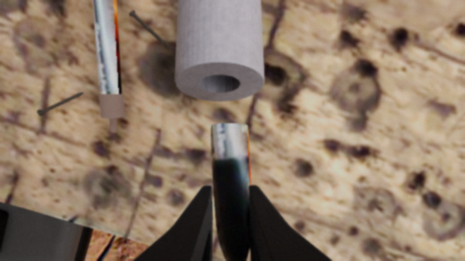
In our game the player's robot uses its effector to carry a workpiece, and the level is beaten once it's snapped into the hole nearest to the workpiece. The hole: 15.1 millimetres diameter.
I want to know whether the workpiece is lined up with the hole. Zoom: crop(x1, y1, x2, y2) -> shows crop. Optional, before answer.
crop(60, 21, 300, 261)
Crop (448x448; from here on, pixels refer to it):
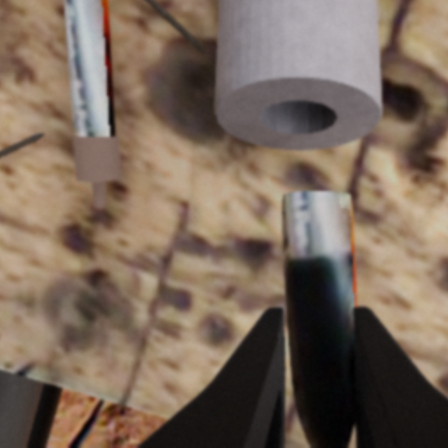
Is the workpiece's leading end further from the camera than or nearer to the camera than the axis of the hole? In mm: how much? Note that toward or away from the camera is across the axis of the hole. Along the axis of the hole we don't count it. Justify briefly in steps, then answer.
Leading end at [316, 194], hole at [298, 118]
Gap along the axis ≈ 14.6 mm
Pushed straight in, it lands at [316, 125]
Its miss has a component of 7.2 px further from the camera
Scale that way ≈ 2.2 px/mm
Offset = 7.2 / 2.2 = 3.3 mm
Answer: 3.3 mm further
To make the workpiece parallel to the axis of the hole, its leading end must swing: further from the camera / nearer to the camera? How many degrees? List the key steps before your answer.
If it were straight, the workpiece would be seen about 71° from end-on
It's seen about 83° from end-on
Its rear end leans 83 - 71 = 12° further from the camera, so its leading end points nearer to the camera
Answer: 12° further
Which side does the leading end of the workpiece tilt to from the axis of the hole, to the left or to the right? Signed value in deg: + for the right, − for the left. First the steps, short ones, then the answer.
Leading end at [316, 194]
30 mm back along its center line: [321, 352]
If it were straight, that would be at [318, 353]
The difference has a component of 3.8 px to the right
At about 5.49 px/mm, that's 3.8 / 5.49 = 0.7 mm
Its rear end leans asin(0.7 / 30) = 1° that way, so its leading end points to the left
Answer: -1
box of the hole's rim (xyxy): [260, 100, 336, 134]
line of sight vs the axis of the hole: 64°
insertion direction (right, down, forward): [-0.01, -0.95, 0.31]
